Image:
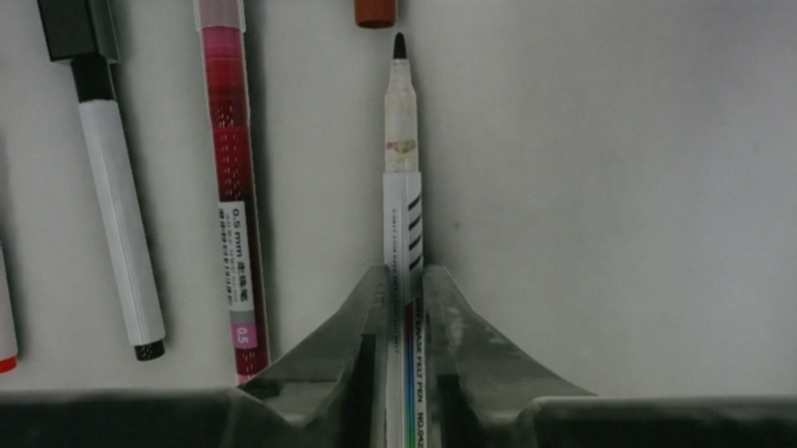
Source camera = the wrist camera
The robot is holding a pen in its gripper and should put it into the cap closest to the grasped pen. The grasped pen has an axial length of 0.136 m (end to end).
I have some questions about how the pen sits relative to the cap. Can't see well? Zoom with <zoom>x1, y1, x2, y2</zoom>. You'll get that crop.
<zoom>330, 0, 490, 160</zoom>
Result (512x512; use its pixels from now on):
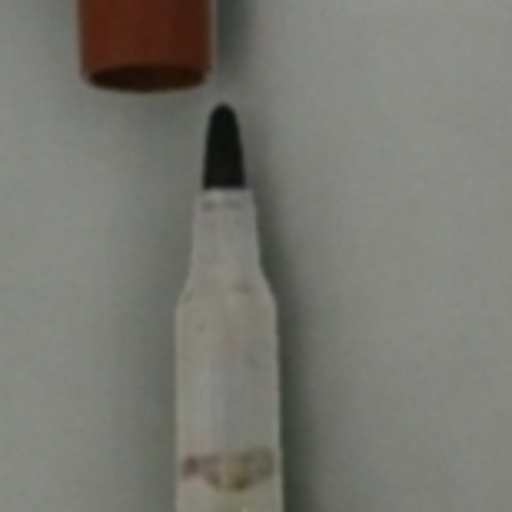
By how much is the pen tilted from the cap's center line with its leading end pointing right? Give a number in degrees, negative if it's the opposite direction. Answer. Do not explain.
0.3
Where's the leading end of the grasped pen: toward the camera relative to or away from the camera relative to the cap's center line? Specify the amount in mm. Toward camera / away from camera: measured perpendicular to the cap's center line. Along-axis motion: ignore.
2.7 mm away
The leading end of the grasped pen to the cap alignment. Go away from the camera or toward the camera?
Toward
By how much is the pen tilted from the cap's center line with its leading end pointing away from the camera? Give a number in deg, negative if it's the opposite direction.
4.2
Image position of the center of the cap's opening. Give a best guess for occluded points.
(147, 79)
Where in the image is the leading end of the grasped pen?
(222, 104)
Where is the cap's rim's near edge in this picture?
(145, 65)
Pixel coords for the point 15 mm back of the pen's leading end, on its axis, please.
(225, 290)
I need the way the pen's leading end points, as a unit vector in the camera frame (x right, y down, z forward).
[-0.02, -1.00, -0.07]
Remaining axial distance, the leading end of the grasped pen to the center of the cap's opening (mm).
1.6 mm
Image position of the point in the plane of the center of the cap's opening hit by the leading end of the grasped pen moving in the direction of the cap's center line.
(222, 85)
